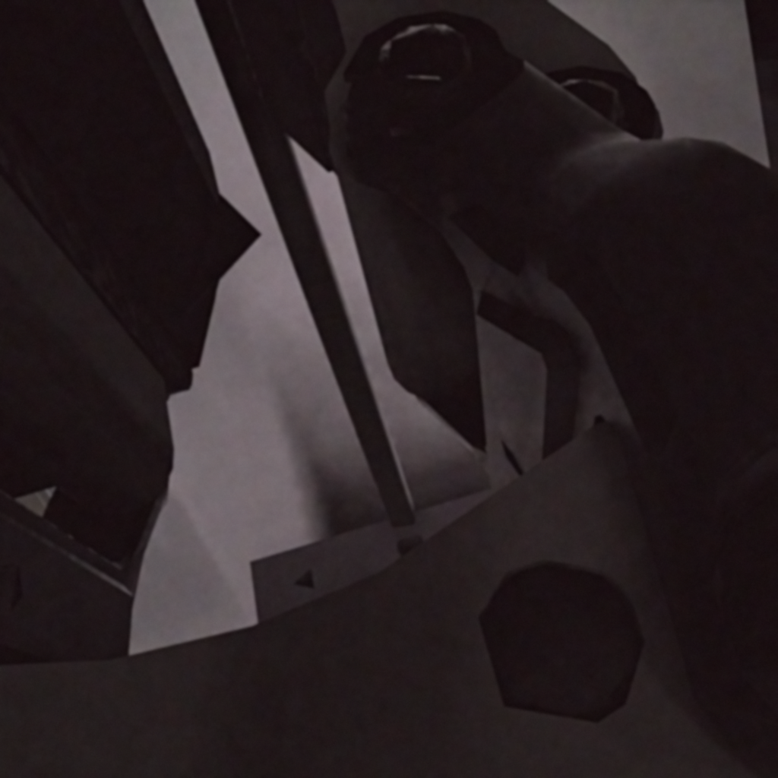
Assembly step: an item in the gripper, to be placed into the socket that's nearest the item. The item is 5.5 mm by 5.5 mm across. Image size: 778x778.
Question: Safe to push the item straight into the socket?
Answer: Not yet. Turn the item 8° counterclockwise, as seen from its back end. Then slide it straight in.
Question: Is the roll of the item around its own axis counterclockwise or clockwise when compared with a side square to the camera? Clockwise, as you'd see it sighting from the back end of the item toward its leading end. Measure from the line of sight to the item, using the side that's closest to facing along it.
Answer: Clockwise
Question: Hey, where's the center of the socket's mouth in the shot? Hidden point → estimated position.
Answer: (411, 548)
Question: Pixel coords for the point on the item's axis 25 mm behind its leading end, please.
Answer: (380, 453)
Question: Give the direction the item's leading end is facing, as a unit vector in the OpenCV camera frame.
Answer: [0.19, 0.61, 0.77]
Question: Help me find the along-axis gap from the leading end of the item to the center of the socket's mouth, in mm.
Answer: 13.3
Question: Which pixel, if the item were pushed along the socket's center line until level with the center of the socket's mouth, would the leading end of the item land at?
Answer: (413, 548)
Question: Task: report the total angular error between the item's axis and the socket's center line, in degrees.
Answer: 1
